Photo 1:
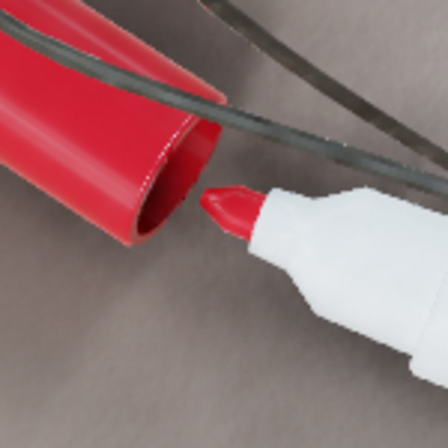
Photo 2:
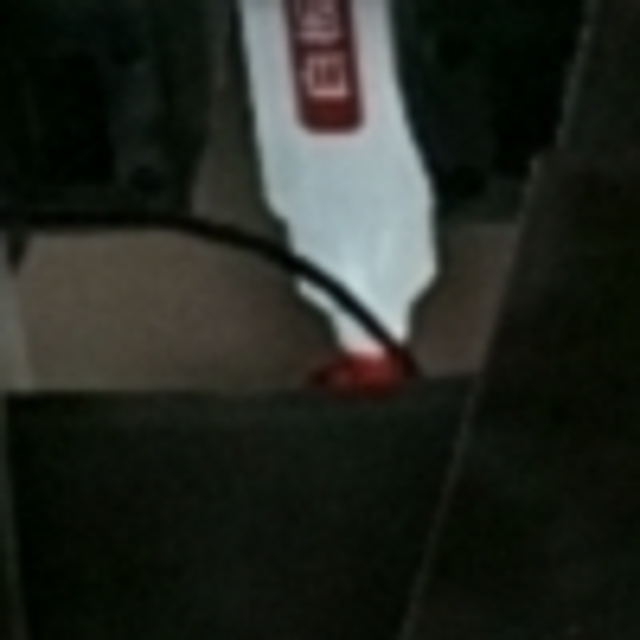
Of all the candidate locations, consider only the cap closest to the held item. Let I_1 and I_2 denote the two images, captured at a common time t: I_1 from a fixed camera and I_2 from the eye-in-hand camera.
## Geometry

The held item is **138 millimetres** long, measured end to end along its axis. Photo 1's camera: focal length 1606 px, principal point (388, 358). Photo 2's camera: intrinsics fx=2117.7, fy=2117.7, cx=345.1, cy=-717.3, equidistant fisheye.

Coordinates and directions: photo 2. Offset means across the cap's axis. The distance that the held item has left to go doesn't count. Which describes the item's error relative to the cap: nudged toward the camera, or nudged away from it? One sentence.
It's nudged away from the camera.

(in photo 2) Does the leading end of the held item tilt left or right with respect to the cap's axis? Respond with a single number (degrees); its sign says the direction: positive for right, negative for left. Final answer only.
+12

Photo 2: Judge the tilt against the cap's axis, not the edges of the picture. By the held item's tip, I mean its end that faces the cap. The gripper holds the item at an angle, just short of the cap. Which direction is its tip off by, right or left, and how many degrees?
Right, 12 degrees
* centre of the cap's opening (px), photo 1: (179, 173)
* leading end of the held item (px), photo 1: (203, 196)
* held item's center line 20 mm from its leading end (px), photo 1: (400, 274)
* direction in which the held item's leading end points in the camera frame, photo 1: [-0.93, -0.37, 0.03]
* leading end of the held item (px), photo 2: (377, 379)
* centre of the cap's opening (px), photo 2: (372, 410)
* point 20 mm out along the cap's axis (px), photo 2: (398, 253)
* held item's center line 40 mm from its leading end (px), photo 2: (340, 44)
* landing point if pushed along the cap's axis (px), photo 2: (374, 399)
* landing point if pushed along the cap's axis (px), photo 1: (179, 181)

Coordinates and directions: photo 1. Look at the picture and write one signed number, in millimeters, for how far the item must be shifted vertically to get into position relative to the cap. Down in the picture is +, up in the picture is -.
-1 mm

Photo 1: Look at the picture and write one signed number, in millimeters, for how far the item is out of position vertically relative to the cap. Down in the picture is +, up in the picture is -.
+1 mm
